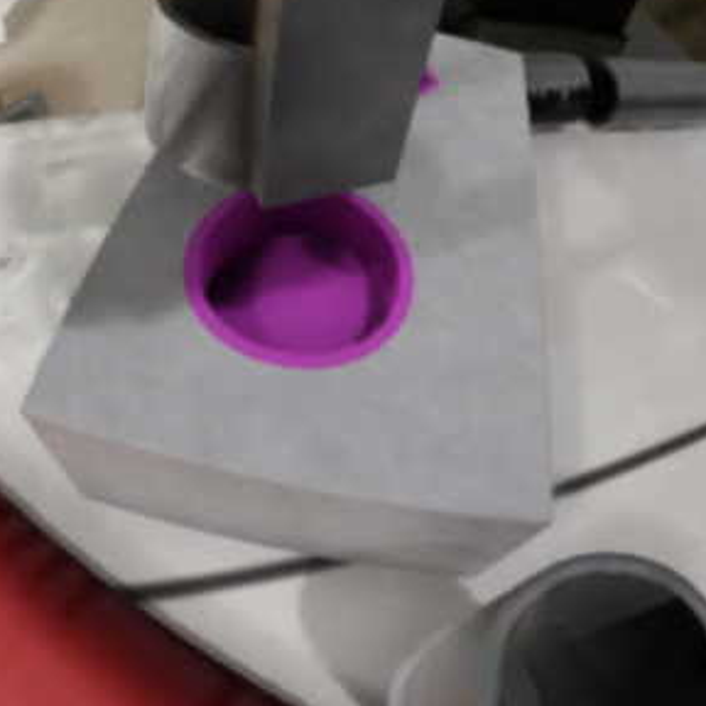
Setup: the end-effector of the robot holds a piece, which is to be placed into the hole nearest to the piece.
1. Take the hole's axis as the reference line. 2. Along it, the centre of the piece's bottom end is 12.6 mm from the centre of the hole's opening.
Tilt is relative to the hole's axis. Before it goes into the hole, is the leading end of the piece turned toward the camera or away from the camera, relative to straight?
toward

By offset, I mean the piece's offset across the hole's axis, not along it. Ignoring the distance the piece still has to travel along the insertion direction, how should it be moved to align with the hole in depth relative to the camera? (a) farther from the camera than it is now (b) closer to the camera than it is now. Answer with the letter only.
b

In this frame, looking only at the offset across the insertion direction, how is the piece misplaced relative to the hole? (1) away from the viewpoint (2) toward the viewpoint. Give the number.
1

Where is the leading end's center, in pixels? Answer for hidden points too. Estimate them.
[235, 134]

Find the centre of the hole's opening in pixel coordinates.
[303, 262]

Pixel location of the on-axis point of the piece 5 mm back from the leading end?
[243, 102]

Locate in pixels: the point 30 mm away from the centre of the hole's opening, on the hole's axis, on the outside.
[328, 74]

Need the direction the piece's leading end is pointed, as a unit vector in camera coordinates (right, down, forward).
[-0.36, 0.75, 0.56]

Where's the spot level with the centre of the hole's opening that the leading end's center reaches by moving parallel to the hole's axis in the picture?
[234, 202]

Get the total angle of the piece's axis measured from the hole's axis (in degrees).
13 degrees
